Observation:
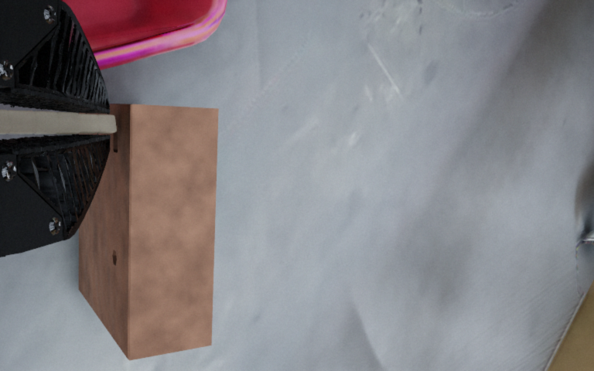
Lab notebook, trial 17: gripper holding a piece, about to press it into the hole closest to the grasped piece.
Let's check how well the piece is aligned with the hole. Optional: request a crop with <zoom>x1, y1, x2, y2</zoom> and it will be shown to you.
<zoom>10, 90, 140, 220</zoom>
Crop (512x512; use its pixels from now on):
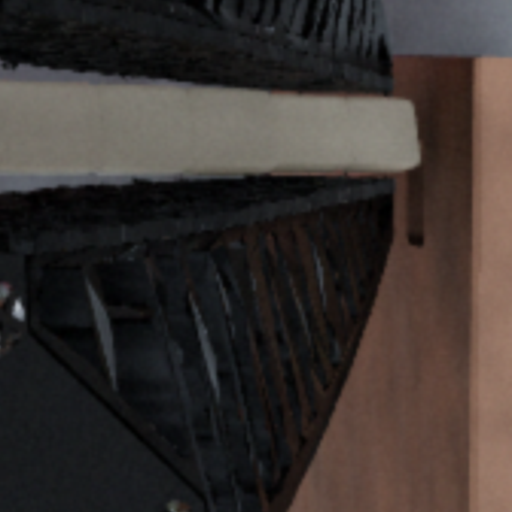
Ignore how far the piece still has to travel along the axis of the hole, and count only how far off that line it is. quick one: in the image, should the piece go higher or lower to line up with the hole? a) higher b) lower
b
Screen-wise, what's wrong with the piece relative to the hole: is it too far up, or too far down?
It's too far up on the screen.
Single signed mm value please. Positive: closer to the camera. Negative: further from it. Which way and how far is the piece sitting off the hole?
3
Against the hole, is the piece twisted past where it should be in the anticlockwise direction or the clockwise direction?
anticlockwise
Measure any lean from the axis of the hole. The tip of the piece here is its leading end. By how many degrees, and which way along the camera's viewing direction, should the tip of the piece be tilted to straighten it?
18° toward the camera
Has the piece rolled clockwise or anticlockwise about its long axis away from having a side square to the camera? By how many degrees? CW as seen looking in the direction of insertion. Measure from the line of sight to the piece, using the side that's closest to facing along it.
12° anticlockwise
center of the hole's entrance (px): x=415, y=192
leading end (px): x=409, y=136
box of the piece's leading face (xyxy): [395, 99, 423, 172]
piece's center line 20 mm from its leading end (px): x=200, y=131
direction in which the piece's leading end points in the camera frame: [0.65, -0.06, 0.76]
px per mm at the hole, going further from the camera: 2.7
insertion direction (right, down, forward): [0.85, -0.02, 0.53]
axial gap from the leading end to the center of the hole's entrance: 1 mm
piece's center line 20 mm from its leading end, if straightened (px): x=176, y=128
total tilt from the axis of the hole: 18°
